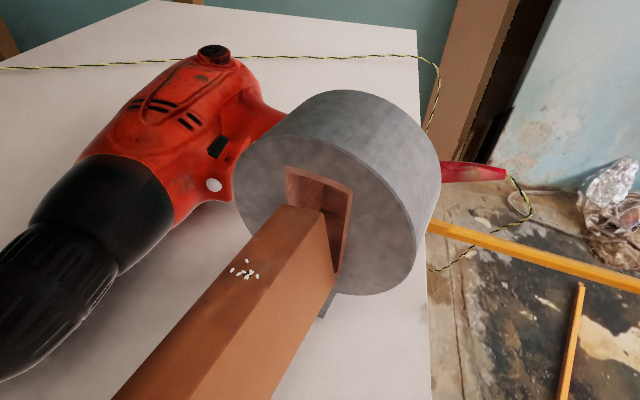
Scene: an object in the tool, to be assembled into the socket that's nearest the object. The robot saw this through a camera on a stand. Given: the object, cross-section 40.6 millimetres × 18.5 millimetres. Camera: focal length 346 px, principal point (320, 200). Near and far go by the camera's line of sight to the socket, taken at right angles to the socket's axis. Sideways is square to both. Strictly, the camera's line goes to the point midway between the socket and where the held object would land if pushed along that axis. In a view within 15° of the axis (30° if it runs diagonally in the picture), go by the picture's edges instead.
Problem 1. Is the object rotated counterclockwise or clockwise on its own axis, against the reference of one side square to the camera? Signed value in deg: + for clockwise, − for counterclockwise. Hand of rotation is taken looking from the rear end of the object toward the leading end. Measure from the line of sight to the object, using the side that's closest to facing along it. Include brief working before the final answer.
Across its leading end, its midline runs from (290, 240) to (330, 251)
Square to the camera, that would run from (290, 232) to (328, 259)
So it's rolled about 32° counterclockwise
=> -32

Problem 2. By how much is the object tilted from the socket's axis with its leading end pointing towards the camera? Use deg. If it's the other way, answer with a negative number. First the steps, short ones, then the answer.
If it were straight, the object would be seen about 54° from end-on
It's seen about 55° from end-on
Its rear end leans 55 - 54 = 1° away from the camera, so its leading end points towards the camera
=> 1

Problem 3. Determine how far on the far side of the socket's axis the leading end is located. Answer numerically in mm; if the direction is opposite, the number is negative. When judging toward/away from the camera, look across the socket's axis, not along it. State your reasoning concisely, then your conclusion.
Leading end at (309, 245), socket at (314, 226)
Gap along the axis ≈ 2.0 mm
Pushed straight in, it lands at (312, 242)
Its miss has a component of 14.4 px away from the camera
Scale that way ≈ 1.54 px/mm
Offset = 14.4 / 1.54 = 9.4 mm
=> 9.4

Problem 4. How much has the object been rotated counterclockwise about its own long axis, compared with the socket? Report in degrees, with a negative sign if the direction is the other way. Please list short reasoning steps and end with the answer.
Across its leading end, its midline runs from (290, 240) to (330, 251)
Matched to the socket, that would run from (289, 237) to (330, 254)
So it's rolled about 12° counterclockwise
=> 12

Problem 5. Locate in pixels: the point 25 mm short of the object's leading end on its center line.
(276, 293)

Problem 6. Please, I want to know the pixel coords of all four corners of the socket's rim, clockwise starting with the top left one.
(288, 170), (349, 192), (337, 274), (288, 252)

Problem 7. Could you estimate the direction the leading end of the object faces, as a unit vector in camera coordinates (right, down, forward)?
[0.45, -0.59, 0.67]

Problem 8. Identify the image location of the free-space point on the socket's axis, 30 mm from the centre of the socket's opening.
(272, 284)

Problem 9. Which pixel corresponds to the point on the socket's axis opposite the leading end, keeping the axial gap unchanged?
(312, 230)

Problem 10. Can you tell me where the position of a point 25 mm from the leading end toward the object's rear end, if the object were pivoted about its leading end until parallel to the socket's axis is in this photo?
(276, 293)
